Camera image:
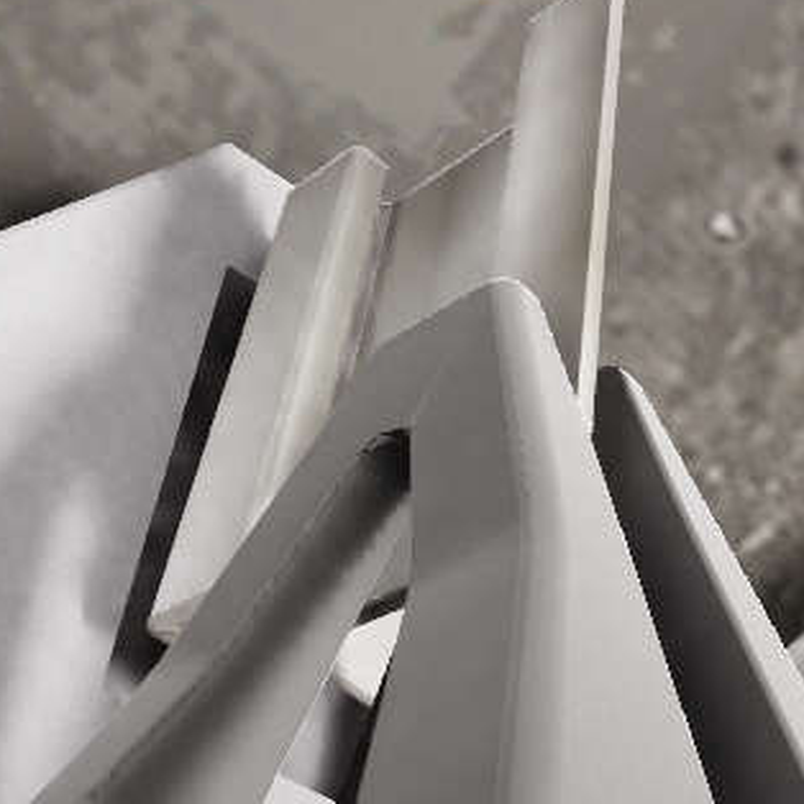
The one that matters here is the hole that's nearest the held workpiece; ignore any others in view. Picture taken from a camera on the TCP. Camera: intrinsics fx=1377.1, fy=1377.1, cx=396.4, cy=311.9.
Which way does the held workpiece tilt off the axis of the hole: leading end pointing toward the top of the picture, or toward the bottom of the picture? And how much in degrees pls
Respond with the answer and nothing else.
Up, 9°

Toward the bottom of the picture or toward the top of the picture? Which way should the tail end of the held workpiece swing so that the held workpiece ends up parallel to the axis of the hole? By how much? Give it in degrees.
Up, 9°
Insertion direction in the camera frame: [-0.62, 0.54, 0.58]
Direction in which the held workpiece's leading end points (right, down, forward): [-0.70, 0.41, 0.58]
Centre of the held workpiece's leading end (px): x=387, y=505

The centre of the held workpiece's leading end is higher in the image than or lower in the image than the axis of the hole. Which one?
Higher

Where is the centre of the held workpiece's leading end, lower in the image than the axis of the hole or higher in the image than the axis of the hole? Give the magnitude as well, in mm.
Higher, 2.3 mm
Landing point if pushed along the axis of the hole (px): x=352, y=531
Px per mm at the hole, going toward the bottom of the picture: 9.2
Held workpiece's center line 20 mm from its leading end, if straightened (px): x=510, y=413
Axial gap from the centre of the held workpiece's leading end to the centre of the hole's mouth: 6.4 mm
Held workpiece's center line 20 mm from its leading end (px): x=528, y=438

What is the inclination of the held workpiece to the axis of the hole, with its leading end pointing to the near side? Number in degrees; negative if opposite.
1
